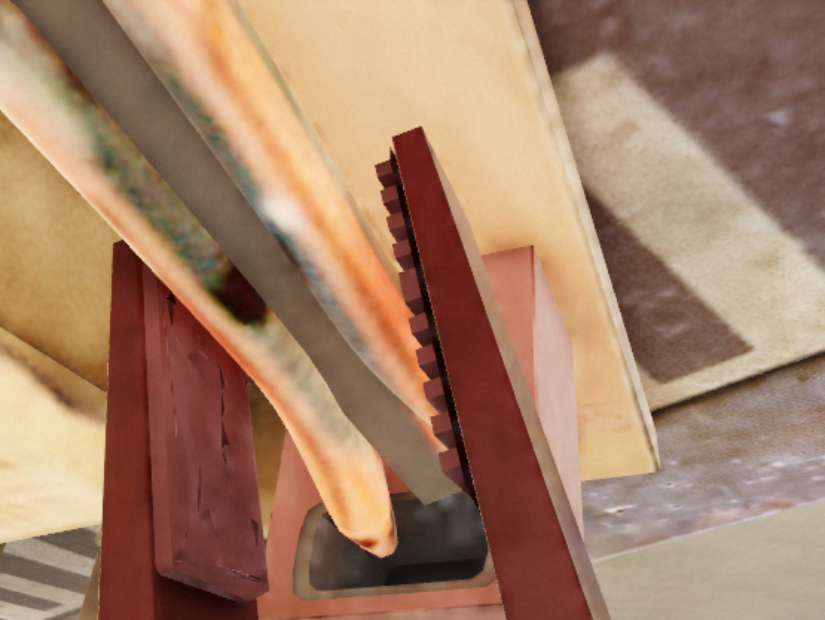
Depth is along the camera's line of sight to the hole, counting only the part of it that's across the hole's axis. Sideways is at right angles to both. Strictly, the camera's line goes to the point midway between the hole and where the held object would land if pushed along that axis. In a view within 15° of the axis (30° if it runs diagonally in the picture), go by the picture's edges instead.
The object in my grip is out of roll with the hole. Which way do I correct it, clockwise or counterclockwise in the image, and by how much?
Clockwise, by 18°.

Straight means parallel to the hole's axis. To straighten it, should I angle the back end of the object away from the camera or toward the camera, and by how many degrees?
Away from the camera, 2 degrees

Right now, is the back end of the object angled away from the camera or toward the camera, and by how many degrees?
Toward the camera, 2 degrees

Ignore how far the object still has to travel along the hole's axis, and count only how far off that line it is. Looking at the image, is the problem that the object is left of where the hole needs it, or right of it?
It's right of it.

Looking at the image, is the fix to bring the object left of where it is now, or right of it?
The fix is to bring it left.

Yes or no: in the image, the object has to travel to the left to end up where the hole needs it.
Yes

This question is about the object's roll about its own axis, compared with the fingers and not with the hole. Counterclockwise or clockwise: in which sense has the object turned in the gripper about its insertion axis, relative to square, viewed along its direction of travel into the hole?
Counterclockwise

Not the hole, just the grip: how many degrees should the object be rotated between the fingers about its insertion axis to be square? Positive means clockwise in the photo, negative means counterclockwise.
7°
